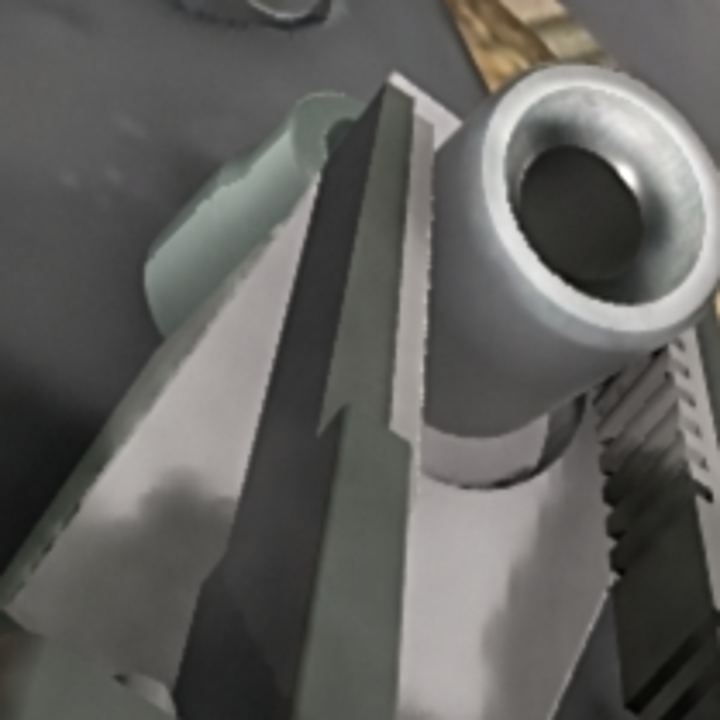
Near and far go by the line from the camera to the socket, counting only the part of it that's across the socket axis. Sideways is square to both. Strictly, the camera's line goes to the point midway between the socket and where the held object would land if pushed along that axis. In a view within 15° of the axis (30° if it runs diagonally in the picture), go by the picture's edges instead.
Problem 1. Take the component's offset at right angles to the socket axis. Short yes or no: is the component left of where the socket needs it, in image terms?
Yes
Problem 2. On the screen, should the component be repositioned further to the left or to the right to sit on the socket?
It should be repositioned further to the right.
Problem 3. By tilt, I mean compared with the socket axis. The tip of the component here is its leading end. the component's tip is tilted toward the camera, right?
no
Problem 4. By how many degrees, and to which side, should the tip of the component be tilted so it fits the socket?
5° to the right
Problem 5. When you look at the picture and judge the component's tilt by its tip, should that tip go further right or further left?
The tip should go further right.
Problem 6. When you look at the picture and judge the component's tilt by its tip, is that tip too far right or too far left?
The tip is too far left.
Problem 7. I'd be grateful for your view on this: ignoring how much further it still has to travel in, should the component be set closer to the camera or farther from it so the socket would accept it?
closer
